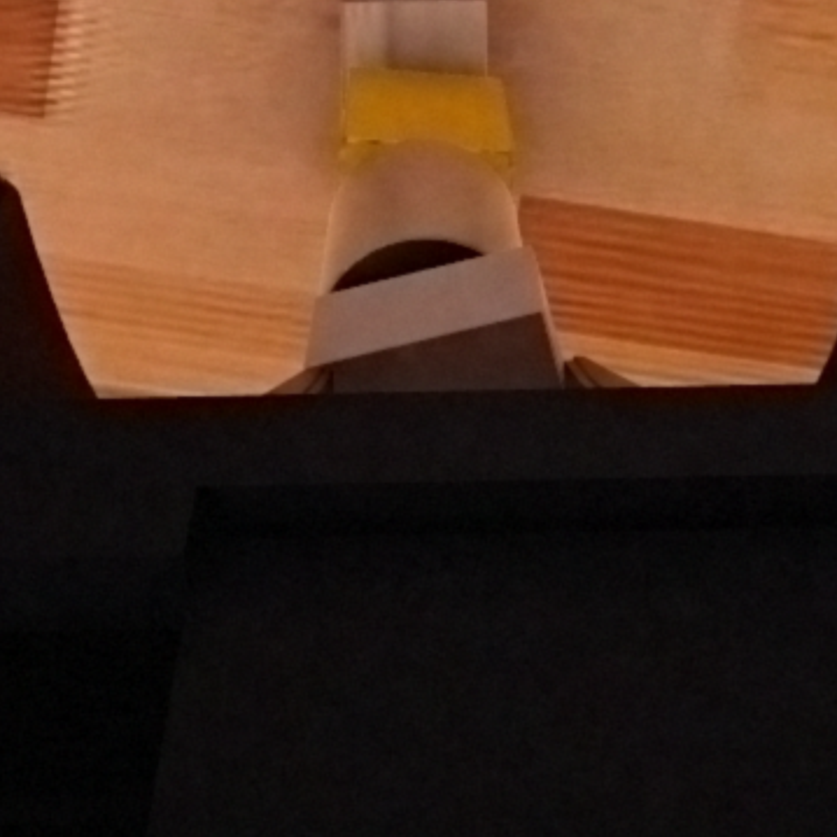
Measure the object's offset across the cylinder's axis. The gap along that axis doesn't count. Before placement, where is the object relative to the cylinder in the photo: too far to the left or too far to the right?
It's too far to the right.
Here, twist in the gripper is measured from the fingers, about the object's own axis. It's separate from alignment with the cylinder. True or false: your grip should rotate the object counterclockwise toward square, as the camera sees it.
False
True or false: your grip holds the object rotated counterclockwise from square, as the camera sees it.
True
